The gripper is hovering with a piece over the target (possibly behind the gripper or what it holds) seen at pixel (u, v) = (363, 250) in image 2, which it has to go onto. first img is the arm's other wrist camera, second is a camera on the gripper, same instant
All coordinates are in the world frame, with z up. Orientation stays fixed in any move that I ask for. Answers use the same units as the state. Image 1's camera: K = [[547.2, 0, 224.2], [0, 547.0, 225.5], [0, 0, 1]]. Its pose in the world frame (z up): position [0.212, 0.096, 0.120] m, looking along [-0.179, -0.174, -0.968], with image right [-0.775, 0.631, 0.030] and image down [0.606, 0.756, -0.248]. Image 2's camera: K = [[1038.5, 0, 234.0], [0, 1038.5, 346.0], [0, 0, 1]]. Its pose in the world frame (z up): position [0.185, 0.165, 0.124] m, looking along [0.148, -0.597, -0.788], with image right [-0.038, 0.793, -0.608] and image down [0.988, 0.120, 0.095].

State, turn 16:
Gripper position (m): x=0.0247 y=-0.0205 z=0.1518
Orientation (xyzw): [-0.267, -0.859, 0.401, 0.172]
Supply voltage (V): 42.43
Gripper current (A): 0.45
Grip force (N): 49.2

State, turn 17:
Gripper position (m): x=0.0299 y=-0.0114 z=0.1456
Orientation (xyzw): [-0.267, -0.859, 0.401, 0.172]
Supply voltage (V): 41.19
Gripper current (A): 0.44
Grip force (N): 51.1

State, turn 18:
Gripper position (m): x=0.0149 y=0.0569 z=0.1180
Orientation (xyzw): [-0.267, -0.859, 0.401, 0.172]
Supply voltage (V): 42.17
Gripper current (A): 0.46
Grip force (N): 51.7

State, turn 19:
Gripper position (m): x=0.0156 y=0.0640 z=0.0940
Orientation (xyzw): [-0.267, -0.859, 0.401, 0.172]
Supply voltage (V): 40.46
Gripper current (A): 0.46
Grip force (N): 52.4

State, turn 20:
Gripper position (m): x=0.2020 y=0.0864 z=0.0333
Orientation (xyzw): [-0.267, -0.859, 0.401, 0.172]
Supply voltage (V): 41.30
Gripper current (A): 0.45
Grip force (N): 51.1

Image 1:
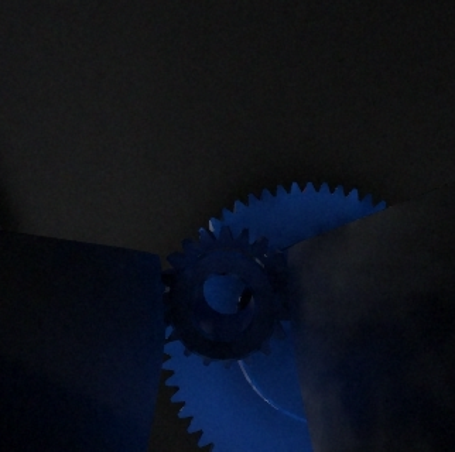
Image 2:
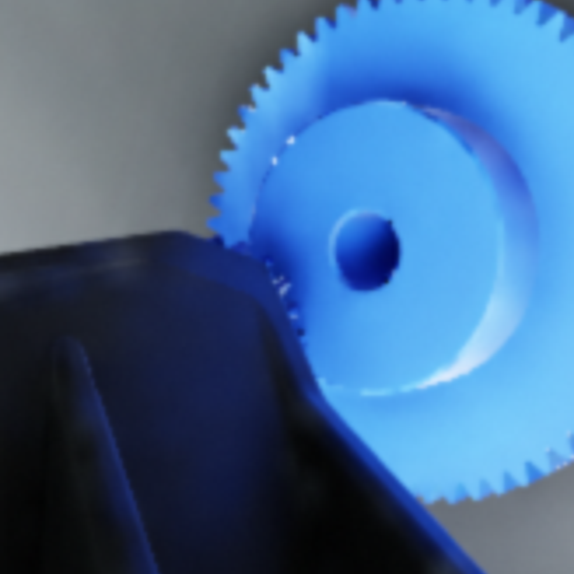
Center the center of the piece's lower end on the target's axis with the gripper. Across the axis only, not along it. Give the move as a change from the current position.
x=-0.0101 y=0.0165 z=0.0000
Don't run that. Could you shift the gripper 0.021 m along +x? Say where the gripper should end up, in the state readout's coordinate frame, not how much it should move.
x=0.2230 y=0.0864 z=0.0333
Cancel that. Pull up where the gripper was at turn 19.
x=0.0156 y=0.0640 z=0.0940
